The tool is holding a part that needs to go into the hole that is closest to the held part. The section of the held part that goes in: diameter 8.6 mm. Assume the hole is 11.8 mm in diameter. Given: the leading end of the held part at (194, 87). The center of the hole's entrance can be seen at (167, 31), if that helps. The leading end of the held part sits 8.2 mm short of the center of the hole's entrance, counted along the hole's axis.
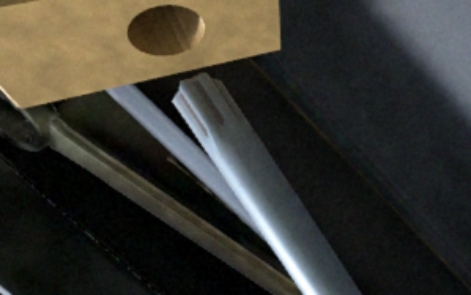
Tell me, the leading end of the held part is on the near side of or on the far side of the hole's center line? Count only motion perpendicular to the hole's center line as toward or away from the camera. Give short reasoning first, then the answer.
Leading end at (194, 87), hole at (167, 31)
Gap along the axis ≈ 8.2 mm
Pushed straight in, it lands at (171, 39)
Its miss has a component of 8.3 px to the far side
Scale that way ≈ 4.35 px/mm
Offset = 8.3 / 4.35 = 1.9 mm
Answer: Far side
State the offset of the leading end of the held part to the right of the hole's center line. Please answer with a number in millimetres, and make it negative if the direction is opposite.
0.2
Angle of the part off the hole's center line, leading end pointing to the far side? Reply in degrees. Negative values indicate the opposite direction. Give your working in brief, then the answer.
If it were straight, the part would be seen about 61° from end-on
It's seen about 62° from end-on
Its tail end leans 62 - 61 = 1° to the far side, so its leading end points to the near side
Answer: -1
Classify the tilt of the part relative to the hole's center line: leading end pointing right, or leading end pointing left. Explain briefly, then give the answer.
Leading end at (194, 87)
30 mm back along its center line: (300, 245)
If it were straight, that would be at (274, 256)
The difference has a component of 27.7 px right
At about 5.92 px/mm, that's 27.7 / 5.92 = 4.7 mm
Its tail end leans asin(4.7 / 30) = 9° that way, so its leading end points left
Answer: Left
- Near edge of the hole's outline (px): (155, 6)
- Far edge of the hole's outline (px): (177, 54)
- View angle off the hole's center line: 57°
